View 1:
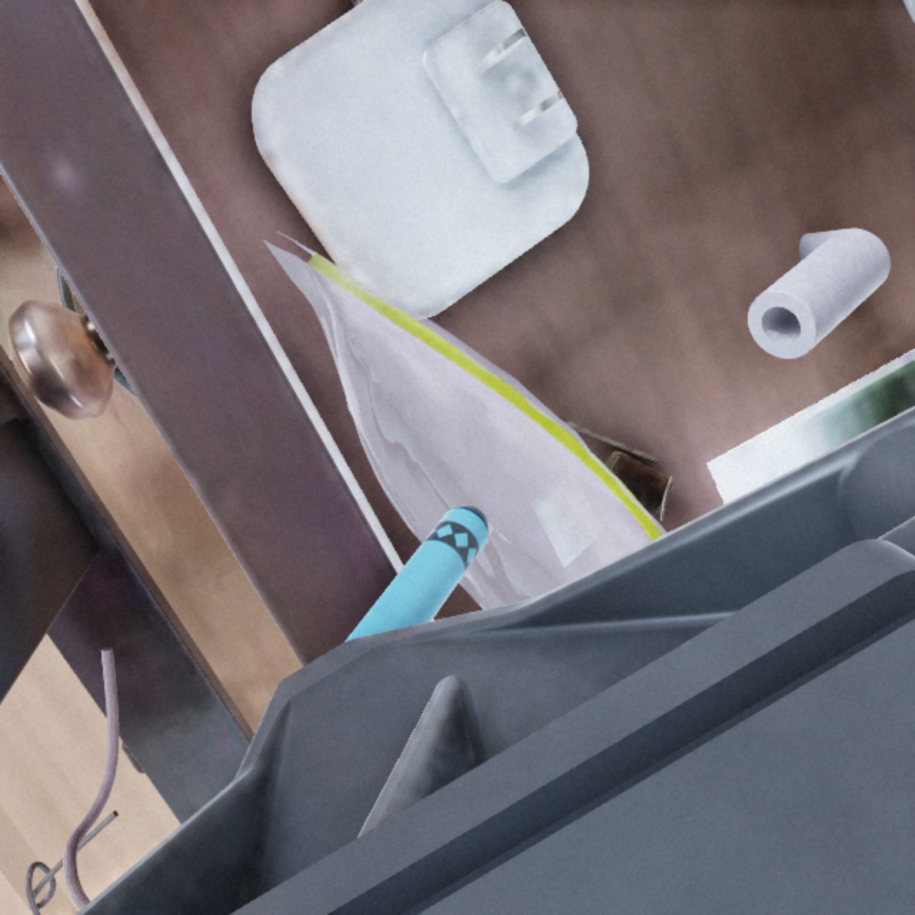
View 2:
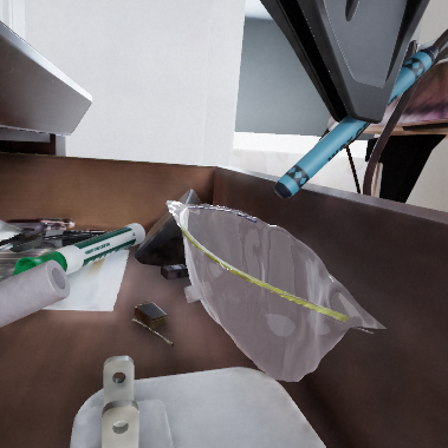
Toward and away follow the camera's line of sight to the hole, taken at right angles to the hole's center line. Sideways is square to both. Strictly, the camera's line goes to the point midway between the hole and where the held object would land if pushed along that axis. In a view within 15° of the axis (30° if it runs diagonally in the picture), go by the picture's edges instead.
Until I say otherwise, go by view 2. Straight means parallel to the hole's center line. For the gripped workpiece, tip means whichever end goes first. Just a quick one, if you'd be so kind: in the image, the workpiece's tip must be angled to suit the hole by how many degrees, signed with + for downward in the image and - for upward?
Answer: -18.6°
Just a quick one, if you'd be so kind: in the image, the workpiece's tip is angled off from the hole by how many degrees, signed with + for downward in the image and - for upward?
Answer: +18.6°
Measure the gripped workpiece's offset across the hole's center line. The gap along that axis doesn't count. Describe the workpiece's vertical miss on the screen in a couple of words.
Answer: Too far down
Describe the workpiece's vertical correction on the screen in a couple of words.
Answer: Move it up
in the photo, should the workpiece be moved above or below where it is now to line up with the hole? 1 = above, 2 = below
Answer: 1
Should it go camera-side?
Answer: No.
